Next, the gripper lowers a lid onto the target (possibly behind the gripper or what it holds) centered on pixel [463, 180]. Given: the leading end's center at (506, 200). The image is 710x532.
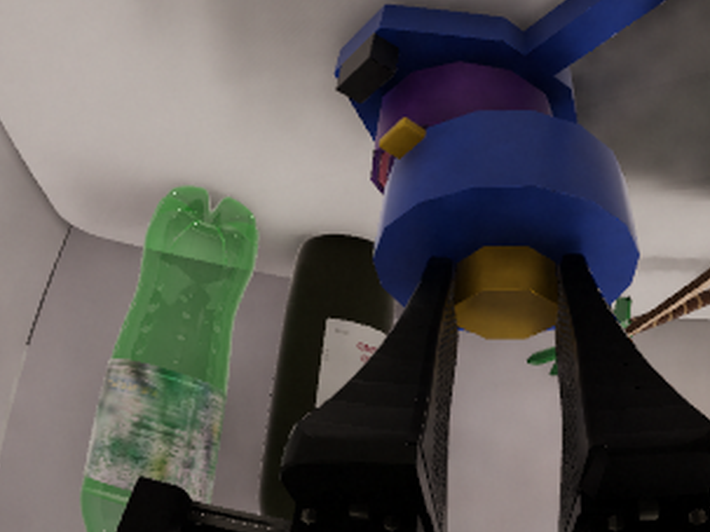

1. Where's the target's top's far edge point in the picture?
(465, 227)
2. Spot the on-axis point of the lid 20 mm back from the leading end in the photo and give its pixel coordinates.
(506, 255)
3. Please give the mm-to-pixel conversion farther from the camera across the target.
1.7
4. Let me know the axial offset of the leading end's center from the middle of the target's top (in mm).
15
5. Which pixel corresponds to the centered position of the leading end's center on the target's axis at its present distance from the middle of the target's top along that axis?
(461, 221)
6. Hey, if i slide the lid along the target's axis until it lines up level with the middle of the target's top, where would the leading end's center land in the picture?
(505, 158)
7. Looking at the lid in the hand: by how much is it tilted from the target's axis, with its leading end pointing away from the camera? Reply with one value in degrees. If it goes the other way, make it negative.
9
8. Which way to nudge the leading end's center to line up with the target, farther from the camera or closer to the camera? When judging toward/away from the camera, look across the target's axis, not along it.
farther
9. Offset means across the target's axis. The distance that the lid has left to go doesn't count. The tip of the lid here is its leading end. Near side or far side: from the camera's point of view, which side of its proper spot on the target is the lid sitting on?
Near side
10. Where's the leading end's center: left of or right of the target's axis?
right
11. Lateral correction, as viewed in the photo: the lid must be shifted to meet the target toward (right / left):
Left
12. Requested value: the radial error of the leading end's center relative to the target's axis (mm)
19
